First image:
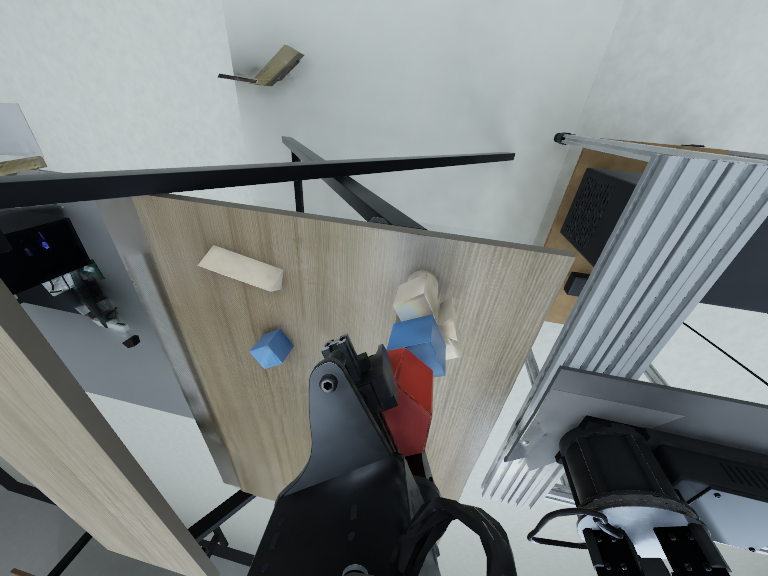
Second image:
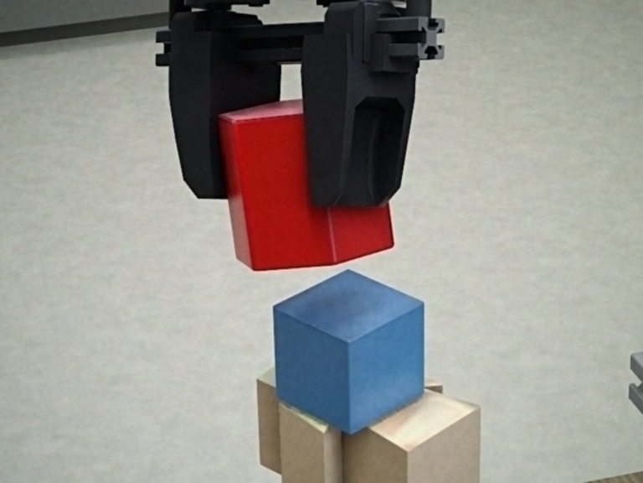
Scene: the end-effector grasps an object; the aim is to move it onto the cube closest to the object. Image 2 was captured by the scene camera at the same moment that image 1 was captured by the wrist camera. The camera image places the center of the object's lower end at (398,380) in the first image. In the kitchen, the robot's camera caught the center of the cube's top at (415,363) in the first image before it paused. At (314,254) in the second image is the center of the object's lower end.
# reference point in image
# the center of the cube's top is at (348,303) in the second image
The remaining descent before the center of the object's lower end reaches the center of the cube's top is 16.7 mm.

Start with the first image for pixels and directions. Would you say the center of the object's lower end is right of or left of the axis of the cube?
Left
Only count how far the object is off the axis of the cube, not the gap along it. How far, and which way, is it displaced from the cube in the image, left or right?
9.2 mm left
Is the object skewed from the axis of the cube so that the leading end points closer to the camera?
No
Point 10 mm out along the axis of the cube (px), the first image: (414,375)
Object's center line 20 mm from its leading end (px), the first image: (393,399)
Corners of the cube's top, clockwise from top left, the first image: (385,350), (430,341), (446,376), (402,383)
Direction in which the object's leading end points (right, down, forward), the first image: [0.18, -0.21, 0.96]
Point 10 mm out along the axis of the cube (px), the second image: (347,271)
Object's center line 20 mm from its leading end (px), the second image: (304,181)
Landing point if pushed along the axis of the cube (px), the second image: (316,308)
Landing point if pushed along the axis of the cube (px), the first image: (401,360)
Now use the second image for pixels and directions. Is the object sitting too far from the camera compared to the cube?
No
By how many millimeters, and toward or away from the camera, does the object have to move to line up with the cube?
2.2 mm away from the camera.
